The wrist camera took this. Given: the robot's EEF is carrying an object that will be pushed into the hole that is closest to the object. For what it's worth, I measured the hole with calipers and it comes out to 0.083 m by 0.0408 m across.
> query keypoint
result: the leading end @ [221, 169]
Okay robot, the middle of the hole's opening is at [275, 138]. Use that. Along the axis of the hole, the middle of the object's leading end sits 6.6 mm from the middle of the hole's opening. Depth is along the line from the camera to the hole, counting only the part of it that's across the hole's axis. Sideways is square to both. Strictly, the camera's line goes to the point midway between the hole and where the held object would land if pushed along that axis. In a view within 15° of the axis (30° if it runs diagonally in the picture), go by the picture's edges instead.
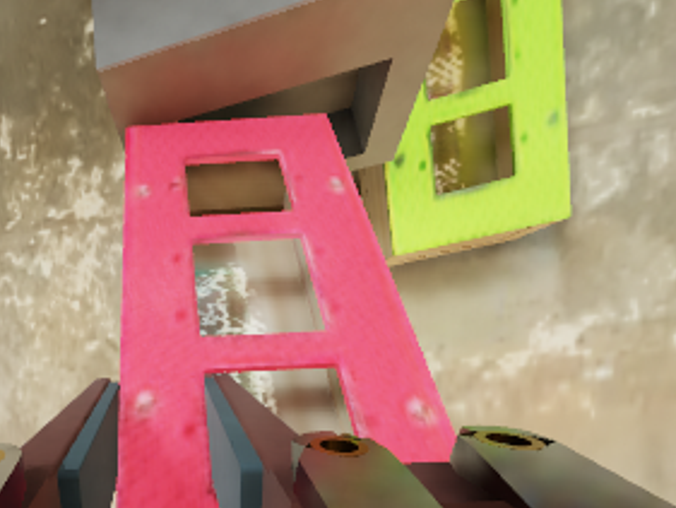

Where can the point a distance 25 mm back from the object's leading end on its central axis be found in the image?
[226, 204]
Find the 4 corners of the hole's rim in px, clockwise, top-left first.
[174, 121], [393, 57], [364, 153], [189, 198]
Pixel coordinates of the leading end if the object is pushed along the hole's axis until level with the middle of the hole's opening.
[219, 157]
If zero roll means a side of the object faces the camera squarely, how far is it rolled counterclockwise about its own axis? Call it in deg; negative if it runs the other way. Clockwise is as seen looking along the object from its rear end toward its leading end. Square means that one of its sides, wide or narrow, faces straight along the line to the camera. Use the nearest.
-14
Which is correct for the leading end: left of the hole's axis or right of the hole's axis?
Left
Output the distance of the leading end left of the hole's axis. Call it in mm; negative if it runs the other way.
25
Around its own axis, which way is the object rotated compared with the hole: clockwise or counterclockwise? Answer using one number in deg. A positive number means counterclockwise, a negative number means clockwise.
-11
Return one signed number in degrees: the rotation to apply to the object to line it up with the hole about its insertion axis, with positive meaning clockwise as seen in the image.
-11
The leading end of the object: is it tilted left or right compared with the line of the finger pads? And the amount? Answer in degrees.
0 deg
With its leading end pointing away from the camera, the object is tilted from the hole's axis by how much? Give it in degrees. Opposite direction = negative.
12
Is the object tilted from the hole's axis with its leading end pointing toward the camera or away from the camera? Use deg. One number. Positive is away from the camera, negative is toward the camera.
12
